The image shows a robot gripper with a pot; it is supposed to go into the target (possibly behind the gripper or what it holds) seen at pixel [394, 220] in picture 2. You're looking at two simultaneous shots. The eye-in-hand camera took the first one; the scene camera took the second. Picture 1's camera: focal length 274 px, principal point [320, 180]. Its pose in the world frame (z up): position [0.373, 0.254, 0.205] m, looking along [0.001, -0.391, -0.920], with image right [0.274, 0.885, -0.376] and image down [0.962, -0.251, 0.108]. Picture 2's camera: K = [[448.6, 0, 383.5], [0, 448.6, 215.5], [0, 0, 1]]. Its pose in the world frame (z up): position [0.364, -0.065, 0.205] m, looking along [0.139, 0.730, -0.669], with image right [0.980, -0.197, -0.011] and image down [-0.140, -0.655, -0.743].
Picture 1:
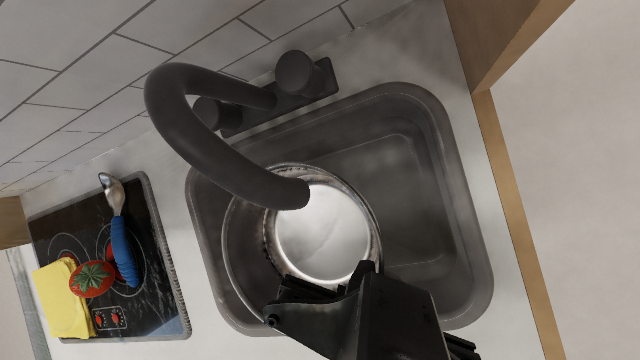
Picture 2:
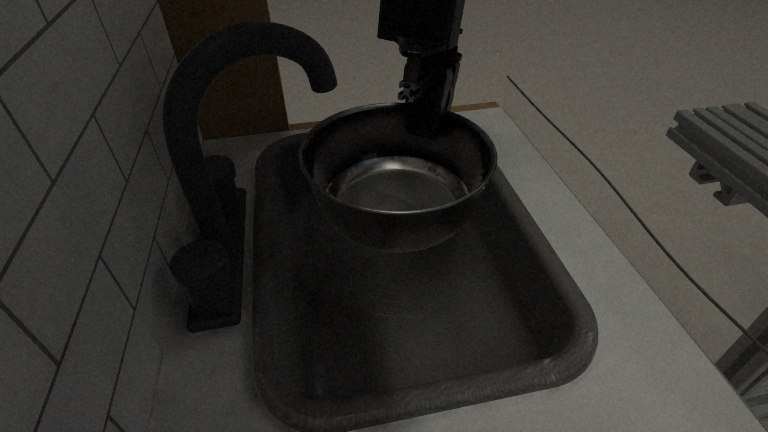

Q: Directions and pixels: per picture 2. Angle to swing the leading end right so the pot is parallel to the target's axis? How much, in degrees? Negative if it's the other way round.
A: -0.3
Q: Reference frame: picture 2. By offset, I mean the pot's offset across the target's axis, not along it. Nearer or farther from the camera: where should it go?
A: nearer
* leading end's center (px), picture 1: [319, 233]
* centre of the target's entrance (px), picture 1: [305, 230]
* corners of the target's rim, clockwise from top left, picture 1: [183, 172], [421, 81], [488, 318], [228, 330]
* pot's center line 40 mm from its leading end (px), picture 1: [297, 250]
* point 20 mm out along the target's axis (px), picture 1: [294, 238]
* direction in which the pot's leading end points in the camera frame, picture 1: [0.37, -0.10, 0.92]
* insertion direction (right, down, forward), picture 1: [0.38, -0.11, 0.92]
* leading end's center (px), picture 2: [397, 207]
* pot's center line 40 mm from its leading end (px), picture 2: [397, 157]
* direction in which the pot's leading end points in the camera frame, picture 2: [0.02, 0.75, 0.67]
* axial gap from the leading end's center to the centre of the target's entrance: 0 mm
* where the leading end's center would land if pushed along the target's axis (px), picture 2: [397, 207]
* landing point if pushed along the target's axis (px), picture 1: [319, 233]
